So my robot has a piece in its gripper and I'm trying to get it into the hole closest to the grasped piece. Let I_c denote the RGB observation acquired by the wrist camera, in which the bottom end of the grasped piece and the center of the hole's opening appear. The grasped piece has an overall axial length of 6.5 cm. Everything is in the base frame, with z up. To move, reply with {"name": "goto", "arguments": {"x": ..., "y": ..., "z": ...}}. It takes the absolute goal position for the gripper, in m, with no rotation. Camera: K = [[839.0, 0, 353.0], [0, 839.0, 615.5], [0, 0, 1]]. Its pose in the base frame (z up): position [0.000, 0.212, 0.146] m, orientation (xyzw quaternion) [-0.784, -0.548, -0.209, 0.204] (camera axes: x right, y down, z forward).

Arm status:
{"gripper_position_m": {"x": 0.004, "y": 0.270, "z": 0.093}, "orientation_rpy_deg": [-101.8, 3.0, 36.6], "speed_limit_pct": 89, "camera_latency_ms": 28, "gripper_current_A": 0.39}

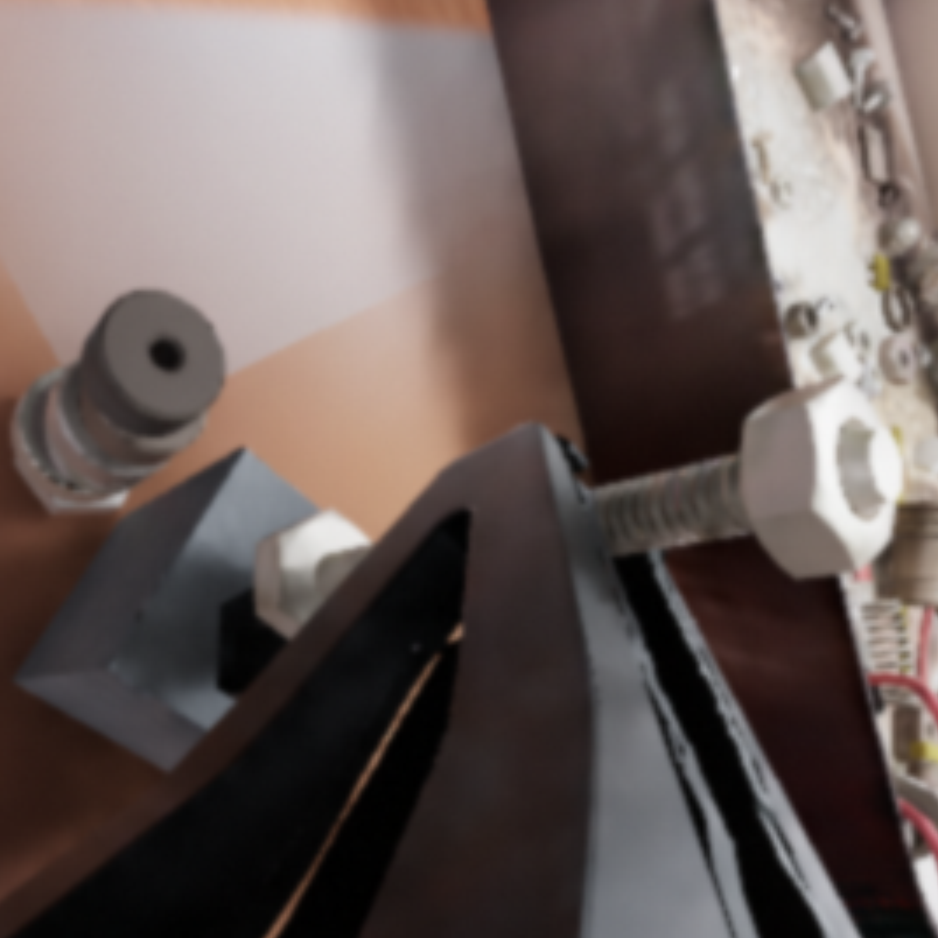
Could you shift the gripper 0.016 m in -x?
{"name": "goto", "arguments": {"x": -0.012, "y": 0.270, "z": 0.093}}
